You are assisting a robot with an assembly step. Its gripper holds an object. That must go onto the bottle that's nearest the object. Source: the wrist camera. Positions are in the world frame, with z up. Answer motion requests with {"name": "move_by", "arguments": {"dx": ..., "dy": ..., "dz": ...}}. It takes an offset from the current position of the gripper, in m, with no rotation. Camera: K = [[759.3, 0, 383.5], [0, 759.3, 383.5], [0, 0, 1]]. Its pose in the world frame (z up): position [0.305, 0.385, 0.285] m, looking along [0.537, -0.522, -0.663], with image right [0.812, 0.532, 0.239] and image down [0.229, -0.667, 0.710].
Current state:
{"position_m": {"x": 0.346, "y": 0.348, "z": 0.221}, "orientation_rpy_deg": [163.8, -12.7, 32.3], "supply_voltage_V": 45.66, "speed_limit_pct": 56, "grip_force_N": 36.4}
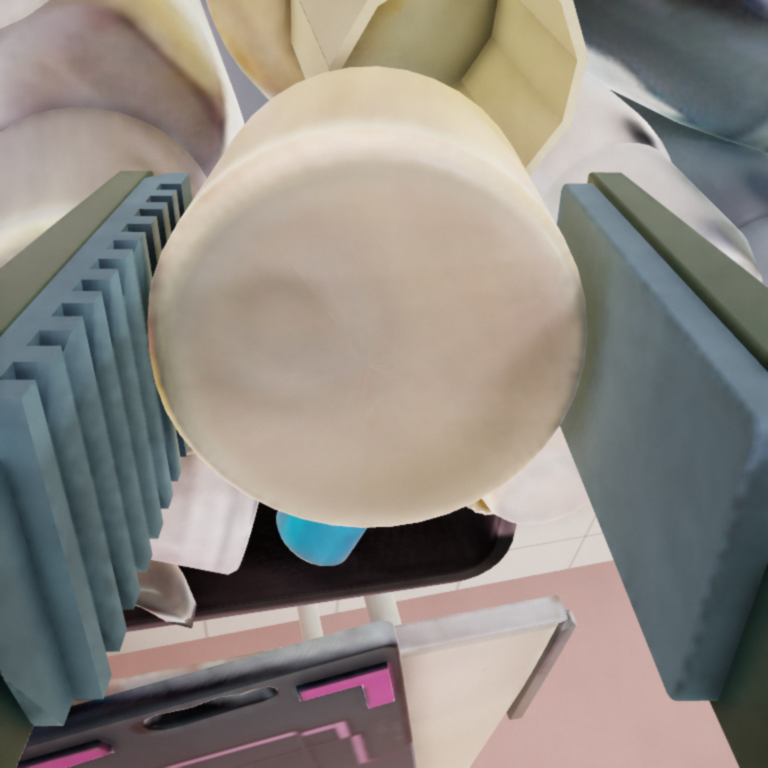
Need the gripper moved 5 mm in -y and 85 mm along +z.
{"name": "move_by", "arguments": {"dx": 0.000, "dy": -0.005, "dz": 0.085}}
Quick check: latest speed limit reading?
56%
